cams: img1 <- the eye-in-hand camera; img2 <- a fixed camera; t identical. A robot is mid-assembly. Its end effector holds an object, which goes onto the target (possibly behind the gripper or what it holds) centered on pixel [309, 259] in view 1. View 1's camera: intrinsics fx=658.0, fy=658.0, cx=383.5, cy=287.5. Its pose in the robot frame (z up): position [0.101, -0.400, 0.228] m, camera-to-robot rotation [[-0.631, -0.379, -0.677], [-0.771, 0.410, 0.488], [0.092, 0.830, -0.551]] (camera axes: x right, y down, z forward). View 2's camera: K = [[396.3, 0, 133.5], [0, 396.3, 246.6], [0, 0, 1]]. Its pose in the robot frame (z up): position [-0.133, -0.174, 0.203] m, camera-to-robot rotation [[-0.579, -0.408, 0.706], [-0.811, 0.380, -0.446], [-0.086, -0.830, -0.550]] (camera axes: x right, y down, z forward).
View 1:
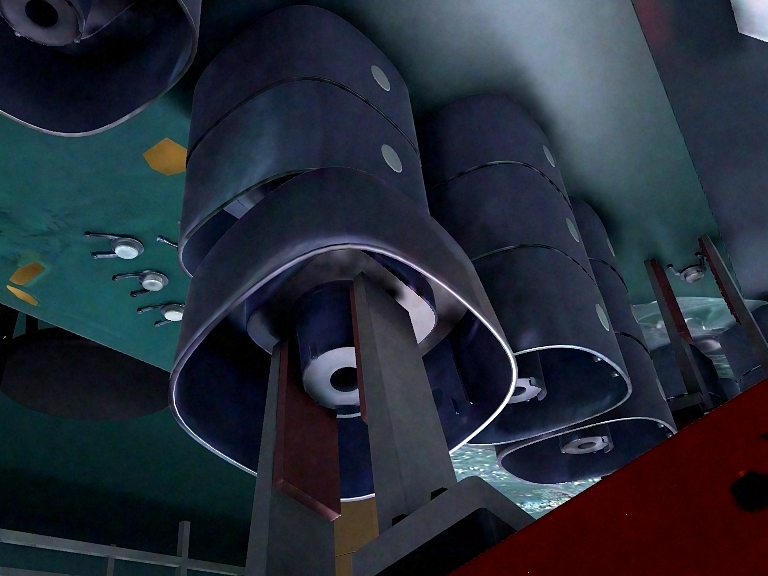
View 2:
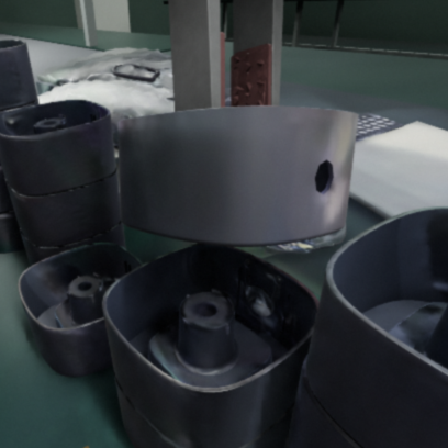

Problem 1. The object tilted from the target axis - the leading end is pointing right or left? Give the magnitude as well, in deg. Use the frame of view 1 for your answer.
Left, 2 deg
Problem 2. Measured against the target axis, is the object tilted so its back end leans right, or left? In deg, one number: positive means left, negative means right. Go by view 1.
-2
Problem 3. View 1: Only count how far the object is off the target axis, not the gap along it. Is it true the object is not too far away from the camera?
Yes
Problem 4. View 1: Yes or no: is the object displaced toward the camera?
Yes
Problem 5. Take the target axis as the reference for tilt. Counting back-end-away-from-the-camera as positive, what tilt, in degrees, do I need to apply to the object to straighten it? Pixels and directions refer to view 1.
21 degrees
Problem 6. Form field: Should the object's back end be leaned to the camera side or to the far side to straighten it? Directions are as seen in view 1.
The back end should be leaned 21° to the far side.
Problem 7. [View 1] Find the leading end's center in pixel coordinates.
(336, 297)
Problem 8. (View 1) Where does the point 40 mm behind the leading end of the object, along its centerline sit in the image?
(347, 385)
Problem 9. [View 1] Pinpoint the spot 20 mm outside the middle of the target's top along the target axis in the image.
(311, 305)
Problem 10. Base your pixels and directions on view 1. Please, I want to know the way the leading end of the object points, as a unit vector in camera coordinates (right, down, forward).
[-0.13, -0.58, 0.81]
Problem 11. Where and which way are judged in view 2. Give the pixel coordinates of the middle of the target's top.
(207, 300)
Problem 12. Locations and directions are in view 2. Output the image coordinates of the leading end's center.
(226, 223)
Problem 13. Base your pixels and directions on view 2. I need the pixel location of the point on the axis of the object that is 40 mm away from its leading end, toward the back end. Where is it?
(230, 126)
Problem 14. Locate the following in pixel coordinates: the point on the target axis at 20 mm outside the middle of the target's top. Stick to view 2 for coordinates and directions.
(207, 263)
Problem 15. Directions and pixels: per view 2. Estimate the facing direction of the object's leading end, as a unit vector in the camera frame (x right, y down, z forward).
[0.01, 0.97, 0.23]
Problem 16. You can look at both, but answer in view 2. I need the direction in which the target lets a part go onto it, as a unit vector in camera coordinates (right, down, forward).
[0.09, 0.83, 0.55]
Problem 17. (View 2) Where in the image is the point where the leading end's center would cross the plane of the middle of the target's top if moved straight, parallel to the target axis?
(224, 276)
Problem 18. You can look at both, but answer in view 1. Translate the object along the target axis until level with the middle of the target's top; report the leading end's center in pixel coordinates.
(332, 227)
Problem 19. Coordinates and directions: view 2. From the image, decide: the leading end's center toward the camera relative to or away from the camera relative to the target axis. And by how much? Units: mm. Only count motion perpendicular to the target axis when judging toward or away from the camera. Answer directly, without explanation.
Away, 18 mm
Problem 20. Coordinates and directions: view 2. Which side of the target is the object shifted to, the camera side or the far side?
The far side, 18 mm.
